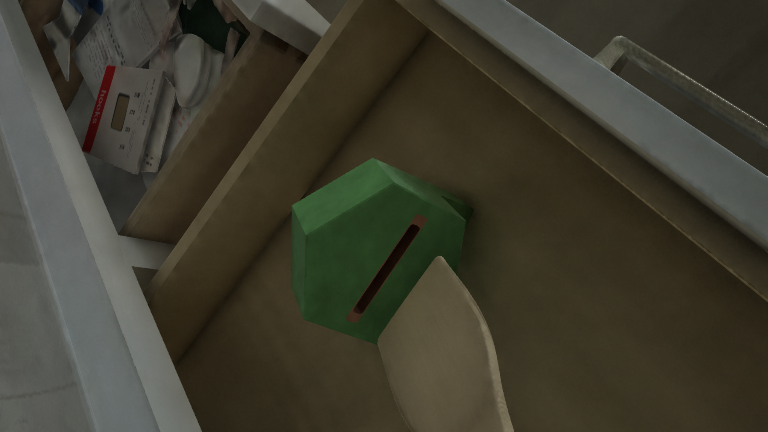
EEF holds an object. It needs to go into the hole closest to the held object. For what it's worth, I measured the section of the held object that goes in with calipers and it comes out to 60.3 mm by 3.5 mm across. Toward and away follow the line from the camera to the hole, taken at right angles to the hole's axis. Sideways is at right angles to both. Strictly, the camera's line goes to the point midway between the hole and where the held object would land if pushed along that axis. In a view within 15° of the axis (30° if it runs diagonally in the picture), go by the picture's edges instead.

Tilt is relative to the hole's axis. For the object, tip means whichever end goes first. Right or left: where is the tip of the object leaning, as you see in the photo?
right

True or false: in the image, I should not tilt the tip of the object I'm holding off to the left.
False

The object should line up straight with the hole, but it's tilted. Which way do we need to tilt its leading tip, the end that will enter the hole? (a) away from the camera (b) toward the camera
b

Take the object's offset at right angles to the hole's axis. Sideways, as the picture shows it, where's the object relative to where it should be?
Too far right

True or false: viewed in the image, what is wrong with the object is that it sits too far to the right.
True
